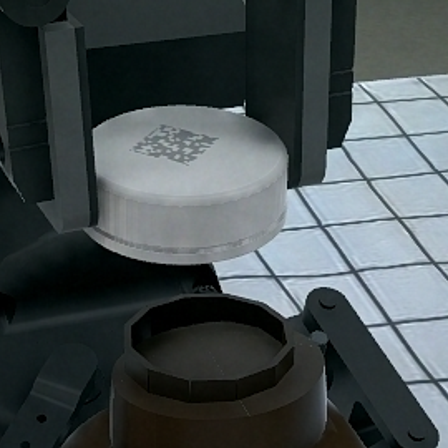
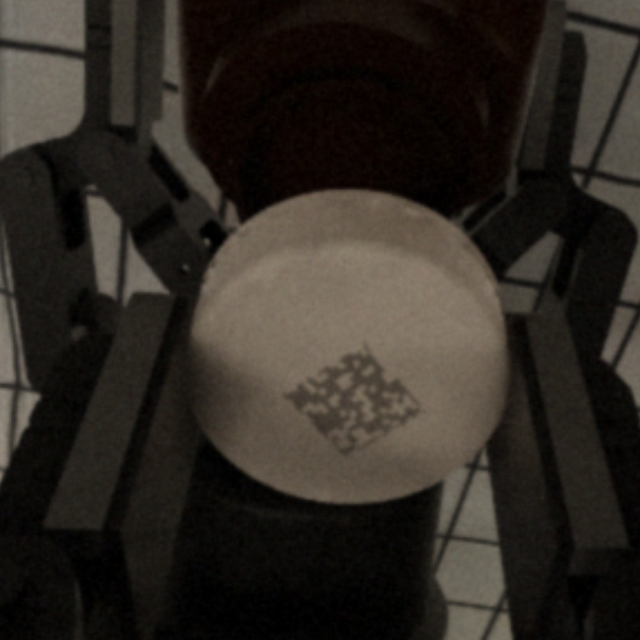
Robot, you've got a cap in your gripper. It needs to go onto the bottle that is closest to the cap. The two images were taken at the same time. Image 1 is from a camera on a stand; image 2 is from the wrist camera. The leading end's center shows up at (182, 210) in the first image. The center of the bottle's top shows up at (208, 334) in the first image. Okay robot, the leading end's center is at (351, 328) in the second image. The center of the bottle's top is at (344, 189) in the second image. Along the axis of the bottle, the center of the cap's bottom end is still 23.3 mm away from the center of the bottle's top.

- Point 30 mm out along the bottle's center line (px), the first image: (208, 190)
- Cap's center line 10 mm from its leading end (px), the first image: (182, 162)
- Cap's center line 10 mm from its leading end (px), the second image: (349, 374)
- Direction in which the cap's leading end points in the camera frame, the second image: [-0.02, -0.55, 0.83]
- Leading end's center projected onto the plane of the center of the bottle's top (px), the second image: (358, 233)
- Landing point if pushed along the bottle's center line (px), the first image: (183, 319)
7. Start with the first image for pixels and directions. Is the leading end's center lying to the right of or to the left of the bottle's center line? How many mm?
Left, 4.8 mm
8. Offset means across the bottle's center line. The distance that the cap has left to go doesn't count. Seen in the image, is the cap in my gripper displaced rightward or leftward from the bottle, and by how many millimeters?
Leftward, 4.8 mm
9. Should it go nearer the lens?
Yes
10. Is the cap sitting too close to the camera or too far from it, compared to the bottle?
Too far
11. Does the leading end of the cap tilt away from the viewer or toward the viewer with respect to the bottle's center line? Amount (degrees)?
Away, 3.7°
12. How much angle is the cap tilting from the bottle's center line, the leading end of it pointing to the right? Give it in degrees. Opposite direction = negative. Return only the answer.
-0.7
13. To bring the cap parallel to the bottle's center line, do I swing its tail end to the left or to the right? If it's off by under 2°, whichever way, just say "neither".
neither
